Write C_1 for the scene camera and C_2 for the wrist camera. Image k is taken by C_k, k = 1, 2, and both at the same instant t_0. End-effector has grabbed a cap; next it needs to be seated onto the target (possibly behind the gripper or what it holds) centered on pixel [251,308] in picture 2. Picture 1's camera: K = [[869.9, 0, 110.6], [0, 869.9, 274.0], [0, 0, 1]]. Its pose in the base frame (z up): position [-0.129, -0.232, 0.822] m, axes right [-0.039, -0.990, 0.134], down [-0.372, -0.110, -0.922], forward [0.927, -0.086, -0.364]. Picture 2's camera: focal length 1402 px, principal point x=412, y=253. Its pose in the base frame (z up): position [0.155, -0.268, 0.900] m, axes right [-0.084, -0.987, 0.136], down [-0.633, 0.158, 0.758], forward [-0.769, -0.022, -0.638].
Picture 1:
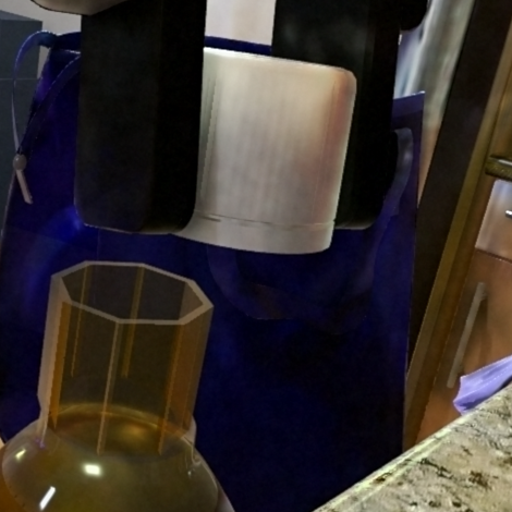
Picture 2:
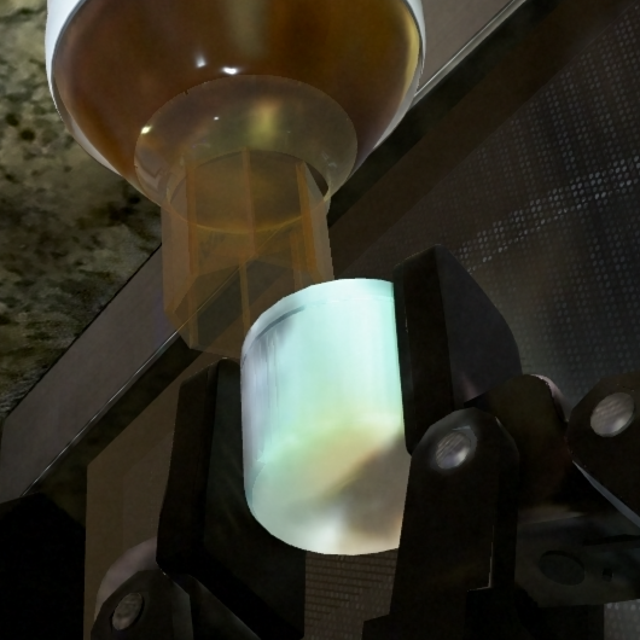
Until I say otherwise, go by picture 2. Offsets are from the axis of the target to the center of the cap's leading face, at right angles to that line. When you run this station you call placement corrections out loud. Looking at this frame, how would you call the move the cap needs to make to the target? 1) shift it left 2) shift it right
1
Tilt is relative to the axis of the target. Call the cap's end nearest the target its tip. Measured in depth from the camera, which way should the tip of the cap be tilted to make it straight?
Toward the camera
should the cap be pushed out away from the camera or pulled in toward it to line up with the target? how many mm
pushed out away from the camera, 2.6 mm
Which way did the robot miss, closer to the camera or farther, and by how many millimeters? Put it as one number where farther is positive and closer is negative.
-2.6 mm
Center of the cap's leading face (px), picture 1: x=229, y=224
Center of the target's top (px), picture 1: x=131, y=290
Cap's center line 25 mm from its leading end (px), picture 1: x=259, y=56
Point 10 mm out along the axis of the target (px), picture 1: x=141, y=229
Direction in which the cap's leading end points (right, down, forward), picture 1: [-0.14, 0.95, 0.28]
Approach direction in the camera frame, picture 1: [-0.13, 0.92, 0.36]
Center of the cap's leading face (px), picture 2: x=349, y=353
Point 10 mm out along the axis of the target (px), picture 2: x=255, y=364
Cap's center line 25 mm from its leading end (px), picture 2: x=368, y=498
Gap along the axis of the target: 11.9 mm
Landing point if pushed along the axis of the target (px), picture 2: x=340, y=288
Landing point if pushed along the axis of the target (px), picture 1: x=215, y=296
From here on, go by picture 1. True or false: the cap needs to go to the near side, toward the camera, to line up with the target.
True
